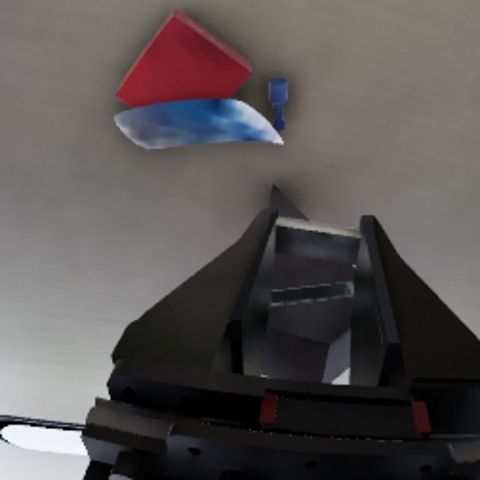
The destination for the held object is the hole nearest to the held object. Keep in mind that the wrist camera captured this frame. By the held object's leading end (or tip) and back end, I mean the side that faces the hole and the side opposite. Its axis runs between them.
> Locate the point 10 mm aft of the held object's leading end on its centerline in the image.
[319, 229]
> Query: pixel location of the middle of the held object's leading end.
[316, 254]
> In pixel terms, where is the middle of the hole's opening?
[311, 293]
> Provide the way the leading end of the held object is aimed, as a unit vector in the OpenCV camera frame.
[-0.14, 0.85, 0.50]
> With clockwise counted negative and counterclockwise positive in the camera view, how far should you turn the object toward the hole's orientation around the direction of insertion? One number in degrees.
+22°
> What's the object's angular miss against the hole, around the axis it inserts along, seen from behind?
22 degrees clockwise
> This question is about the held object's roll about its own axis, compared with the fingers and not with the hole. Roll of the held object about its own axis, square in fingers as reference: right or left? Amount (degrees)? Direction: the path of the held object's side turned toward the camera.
Left, 4°
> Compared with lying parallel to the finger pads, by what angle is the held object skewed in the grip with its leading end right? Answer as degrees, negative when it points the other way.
0
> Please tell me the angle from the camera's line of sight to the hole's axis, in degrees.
44°
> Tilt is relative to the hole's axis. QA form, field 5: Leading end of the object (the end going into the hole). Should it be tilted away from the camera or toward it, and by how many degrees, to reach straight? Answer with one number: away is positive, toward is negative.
7°
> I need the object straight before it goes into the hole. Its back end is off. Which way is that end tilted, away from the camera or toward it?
Away from the camera.
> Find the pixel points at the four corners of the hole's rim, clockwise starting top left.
[269, 291], [346, 282], [352, 295], [272, 305]
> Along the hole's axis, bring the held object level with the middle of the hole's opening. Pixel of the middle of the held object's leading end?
[311, 293]
